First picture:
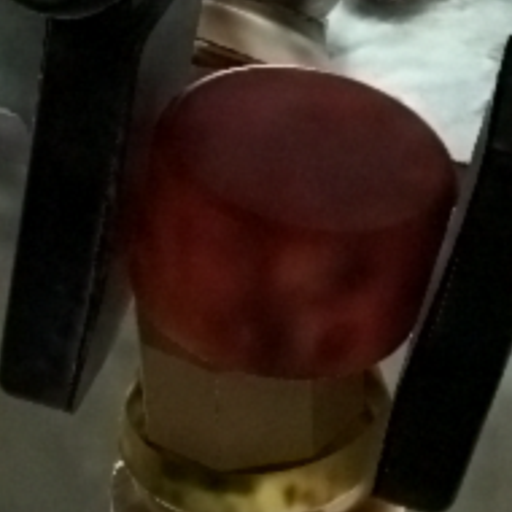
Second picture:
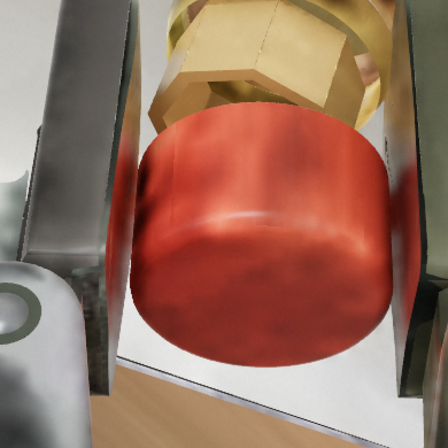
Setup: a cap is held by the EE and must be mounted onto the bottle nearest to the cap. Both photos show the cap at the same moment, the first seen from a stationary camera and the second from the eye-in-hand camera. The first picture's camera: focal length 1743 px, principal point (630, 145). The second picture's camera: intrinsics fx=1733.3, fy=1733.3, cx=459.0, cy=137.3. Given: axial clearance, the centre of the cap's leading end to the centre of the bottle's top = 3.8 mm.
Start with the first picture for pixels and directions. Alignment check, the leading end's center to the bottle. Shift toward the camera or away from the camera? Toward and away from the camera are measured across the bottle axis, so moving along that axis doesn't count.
away
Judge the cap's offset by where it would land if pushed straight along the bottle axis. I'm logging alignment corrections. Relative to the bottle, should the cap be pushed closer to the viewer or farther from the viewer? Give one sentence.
It should be pushed farther from the viewer.
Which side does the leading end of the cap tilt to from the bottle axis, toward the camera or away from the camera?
away
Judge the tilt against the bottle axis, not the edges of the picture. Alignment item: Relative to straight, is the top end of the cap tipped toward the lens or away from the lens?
The top end is tipped 5° toward the lens.
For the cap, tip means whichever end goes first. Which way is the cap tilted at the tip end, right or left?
Left
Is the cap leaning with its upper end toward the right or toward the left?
Its upper end is leaning toward the right.
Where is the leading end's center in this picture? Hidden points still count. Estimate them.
(277, 279)
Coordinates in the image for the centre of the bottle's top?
(249, 303)
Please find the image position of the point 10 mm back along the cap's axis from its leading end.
(300, 183)
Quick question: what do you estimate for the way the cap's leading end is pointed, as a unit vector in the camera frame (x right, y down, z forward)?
[-0.29, 0.81, 0.52]
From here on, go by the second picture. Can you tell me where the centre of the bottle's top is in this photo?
(246, 138)
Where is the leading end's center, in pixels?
(264, 183)
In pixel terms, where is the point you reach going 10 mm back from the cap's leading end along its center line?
(260, 268)
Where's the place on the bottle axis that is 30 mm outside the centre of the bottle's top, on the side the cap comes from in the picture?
(157, 389)
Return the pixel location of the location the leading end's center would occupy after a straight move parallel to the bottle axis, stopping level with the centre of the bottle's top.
(273, 155)
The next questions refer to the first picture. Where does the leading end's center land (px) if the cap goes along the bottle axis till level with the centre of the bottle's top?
(278, 317)
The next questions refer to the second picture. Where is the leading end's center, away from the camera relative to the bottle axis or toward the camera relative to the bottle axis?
away
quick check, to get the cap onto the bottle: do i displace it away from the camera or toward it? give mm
toward the camera, 1 mm
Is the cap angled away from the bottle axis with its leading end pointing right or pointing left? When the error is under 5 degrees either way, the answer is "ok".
left
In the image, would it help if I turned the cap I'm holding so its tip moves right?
Yes
